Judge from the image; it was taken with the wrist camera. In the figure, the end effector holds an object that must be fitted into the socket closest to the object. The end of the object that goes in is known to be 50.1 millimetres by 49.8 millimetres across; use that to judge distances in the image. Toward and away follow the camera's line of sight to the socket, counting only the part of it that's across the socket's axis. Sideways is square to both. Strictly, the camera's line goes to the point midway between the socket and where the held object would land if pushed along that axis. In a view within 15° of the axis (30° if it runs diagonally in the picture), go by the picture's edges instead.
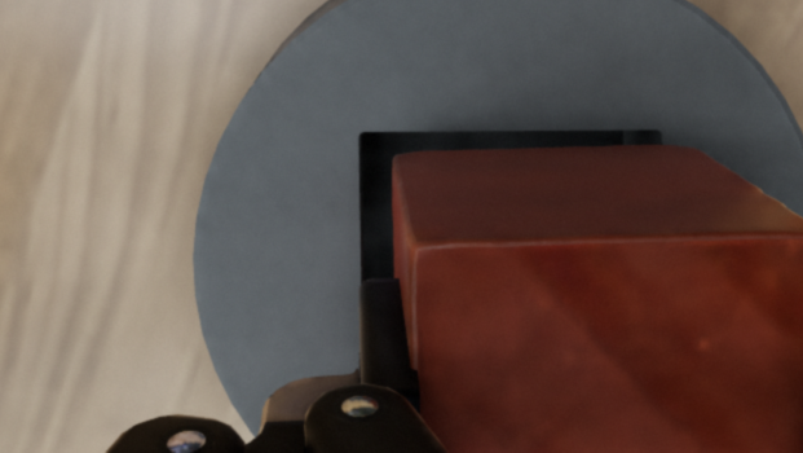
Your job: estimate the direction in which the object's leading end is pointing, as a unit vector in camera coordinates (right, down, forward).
[-0.01, -0.24, 0.97]
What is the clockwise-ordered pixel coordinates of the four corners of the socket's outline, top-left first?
[358, 132], [663, 128], [647, 409], [363, 411]
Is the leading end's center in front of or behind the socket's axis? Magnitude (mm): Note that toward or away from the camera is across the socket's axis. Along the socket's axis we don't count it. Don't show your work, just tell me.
3 mm behind
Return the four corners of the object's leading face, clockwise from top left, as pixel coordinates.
[390, 150], [693, 141], [680, 420], [397, 429]
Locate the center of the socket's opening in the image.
[507, 275]
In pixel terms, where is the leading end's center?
[540, 289]
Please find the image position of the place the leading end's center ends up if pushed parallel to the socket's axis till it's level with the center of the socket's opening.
[536, 281]
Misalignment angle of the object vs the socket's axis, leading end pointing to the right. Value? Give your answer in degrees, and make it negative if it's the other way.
-1
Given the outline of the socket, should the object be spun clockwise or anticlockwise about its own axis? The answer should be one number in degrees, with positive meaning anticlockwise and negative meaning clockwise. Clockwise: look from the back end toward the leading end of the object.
-1
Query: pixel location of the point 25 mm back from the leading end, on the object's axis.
[569, 348]
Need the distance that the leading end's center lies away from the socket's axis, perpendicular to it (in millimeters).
5
